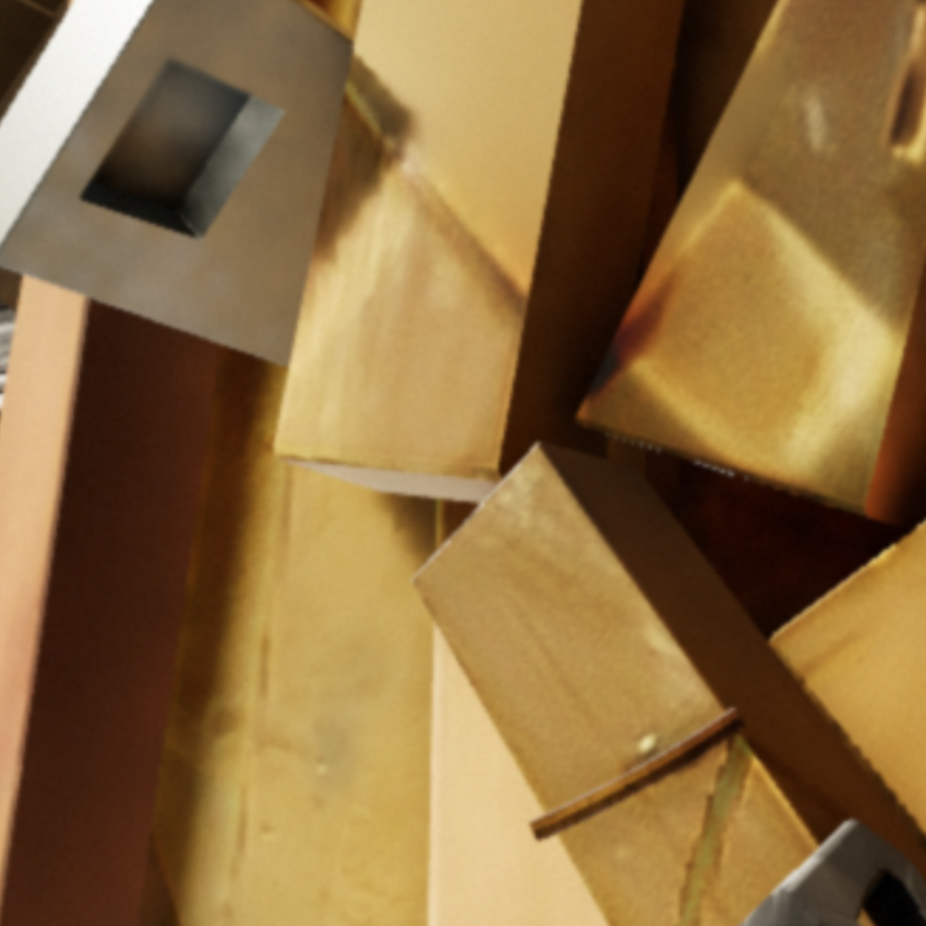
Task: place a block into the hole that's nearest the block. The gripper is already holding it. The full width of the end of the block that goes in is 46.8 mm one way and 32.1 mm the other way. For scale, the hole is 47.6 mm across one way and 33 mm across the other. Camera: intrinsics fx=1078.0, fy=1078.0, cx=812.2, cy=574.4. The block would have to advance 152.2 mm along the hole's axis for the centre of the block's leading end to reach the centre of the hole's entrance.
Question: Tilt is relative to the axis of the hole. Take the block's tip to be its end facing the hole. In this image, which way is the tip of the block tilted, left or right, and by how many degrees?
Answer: Right, 8.1 degrees
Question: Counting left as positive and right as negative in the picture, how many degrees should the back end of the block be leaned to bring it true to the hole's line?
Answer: -8.1°
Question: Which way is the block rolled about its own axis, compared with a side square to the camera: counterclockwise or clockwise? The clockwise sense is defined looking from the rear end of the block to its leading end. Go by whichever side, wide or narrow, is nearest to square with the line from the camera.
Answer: counterclockwise
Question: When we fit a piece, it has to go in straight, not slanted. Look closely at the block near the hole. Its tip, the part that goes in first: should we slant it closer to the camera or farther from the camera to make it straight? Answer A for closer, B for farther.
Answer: A
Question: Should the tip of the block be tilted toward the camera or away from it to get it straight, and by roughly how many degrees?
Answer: Toward the camera, 1.8°
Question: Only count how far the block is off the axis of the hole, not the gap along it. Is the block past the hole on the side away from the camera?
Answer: Yes
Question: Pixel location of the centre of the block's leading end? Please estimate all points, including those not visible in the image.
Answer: (526, 521)
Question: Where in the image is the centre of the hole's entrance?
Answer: (186, 153)
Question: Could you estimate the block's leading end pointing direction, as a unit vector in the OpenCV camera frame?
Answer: [-0.55, -0.72, 0.42]
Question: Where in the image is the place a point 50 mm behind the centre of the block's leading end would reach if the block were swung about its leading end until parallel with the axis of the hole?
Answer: (662, 672)
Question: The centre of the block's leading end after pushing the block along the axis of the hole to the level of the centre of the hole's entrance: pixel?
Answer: (217, 176)
